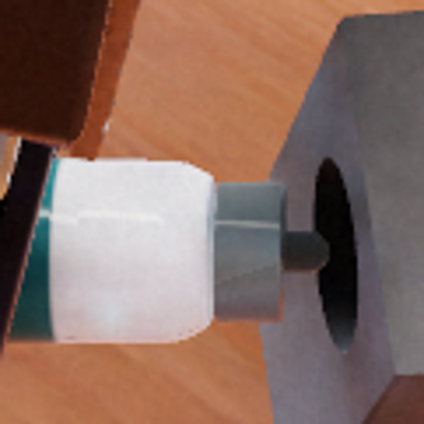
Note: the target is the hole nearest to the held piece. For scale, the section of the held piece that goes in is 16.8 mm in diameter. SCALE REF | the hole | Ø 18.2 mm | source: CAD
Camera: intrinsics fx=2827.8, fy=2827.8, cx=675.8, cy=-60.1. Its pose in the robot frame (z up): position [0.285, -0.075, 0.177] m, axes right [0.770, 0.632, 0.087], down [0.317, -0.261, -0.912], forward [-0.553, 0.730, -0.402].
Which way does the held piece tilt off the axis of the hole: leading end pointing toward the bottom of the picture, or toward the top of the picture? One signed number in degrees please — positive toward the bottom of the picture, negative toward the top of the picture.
6
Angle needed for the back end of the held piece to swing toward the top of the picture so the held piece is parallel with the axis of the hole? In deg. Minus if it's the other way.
-6
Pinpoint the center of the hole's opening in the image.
(335, 254)
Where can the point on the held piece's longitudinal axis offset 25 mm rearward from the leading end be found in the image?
(53, 250)
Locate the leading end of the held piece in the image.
(329, 252)
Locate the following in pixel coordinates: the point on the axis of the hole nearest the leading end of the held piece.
(320, 255)
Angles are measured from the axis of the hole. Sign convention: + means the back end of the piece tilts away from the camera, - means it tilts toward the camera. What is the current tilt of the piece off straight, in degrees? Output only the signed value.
+14
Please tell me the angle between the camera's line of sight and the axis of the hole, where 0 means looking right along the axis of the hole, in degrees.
78 degrees
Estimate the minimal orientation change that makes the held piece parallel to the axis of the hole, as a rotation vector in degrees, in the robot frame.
[-2, 1, 15]
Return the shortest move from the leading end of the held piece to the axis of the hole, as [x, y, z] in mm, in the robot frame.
[-2.6, 1.6, -2.2]
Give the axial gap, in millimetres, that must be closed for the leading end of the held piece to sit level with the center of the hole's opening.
1.4 mm
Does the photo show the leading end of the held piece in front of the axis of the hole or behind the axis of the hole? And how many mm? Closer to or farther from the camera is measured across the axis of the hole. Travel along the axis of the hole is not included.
in front, 3.8 mm
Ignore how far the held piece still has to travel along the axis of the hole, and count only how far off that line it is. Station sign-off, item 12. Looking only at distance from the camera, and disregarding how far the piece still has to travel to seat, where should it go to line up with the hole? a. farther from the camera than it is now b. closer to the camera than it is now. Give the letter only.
a
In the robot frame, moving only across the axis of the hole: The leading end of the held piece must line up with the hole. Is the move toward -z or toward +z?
-z
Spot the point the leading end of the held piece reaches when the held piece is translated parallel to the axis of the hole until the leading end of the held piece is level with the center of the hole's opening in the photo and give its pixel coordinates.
(343, 250)
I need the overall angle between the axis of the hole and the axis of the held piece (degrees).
15 degrees
